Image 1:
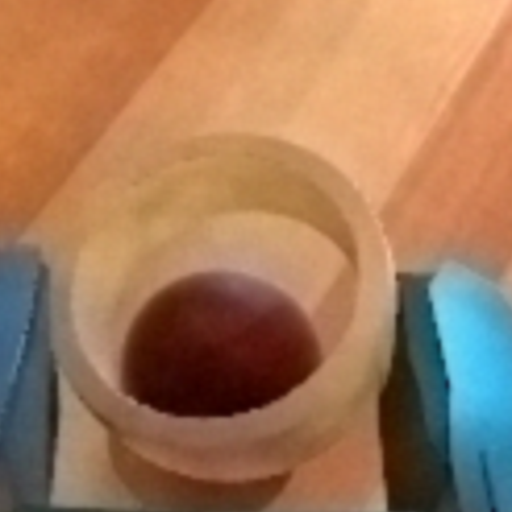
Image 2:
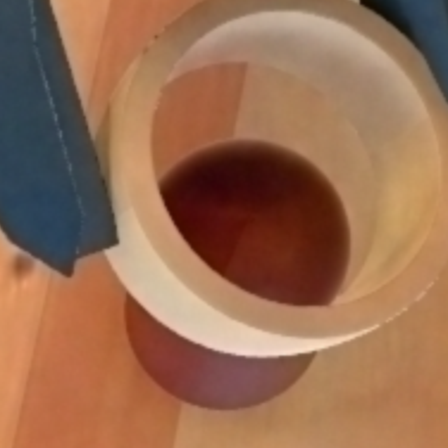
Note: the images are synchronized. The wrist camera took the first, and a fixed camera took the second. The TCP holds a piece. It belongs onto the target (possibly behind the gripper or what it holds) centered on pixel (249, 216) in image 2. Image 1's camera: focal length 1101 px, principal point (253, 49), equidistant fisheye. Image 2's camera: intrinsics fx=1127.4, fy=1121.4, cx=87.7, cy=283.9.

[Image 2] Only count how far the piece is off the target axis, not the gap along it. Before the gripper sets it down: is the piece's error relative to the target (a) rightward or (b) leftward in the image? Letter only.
b
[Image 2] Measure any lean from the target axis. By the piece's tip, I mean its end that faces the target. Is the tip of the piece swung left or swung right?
It's swung left.
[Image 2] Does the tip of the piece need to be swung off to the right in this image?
Yes.
